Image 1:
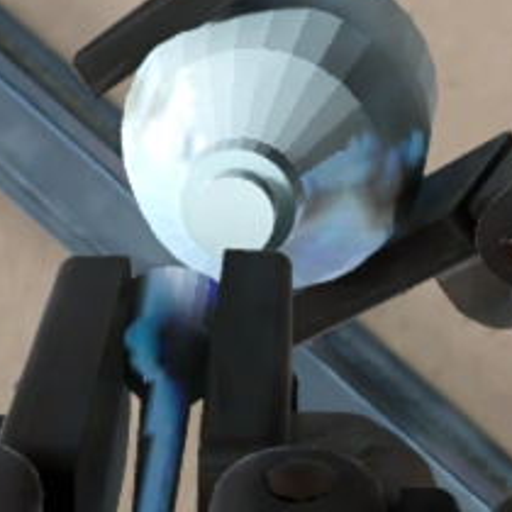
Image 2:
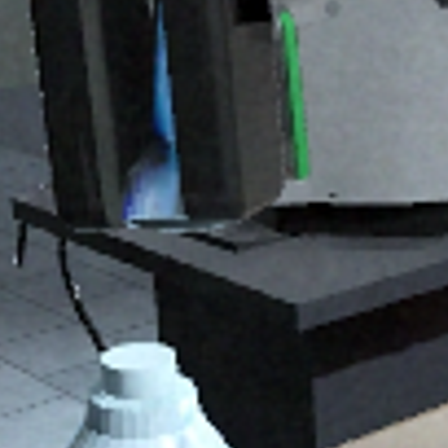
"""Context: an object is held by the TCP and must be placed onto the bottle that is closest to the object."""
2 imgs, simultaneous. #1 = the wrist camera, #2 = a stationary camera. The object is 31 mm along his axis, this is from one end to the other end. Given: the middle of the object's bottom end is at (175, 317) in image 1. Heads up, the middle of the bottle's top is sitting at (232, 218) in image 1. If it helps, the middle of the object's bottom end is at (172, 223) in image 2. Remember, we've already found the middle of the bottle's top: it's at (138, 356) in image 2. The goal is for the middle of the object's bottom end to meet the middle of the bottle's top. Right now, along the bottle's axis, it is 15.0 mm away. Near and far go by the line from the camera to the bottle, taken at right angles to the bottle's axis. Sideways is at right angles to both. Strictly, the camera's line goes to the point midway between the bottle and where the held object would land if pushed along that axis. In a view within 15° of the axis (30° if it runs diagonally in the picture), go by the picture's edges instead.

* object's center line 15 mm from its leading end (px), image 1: (159, 437)
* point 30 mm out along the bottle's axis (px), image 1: (188, 313)
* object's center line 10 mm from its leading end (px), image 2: (172, 140)
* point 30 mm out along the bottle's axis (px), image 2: (117, 108)
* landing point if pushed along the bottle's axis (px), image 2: (180, 341)
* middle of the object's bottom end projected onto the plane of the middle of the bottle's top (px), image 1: (198, 270)

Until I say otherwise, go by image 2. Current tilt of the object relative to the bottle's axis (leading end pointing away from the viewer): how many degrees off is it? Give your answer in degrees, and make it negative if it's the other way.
-24

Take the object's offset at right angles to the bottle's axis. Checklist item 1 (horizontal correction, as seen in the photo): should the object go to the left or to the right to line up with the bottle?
Left

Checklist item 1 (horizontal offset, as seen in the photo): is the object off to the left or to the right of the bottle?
Right

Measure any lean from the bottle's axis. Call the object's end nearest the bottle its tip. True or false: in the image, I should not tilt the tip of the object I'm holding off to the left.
True

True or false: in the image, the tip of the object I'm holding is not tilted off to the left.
False

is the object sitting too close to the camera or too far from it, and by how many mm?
too far from the camera, 4.2 mm
